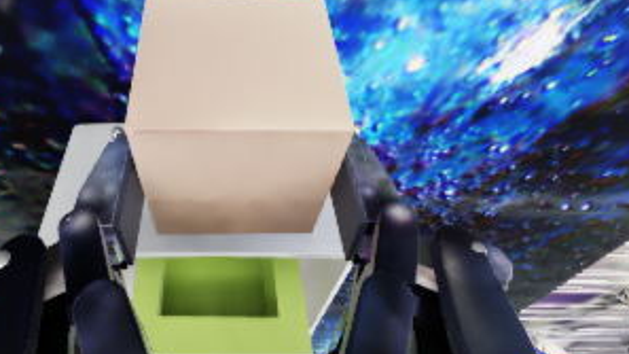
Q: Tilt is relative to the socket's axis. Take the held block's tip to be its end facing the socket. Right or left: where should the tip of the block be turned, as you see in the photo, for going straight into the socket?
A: left
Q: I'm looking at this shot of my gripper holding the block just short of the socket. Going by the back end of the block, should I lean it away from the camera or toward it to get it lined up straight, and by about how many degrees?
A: Away from the camera, 8.9°
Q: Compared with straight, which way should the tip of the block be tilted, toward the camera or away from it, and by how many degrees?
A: Toward the camera, 8.9°
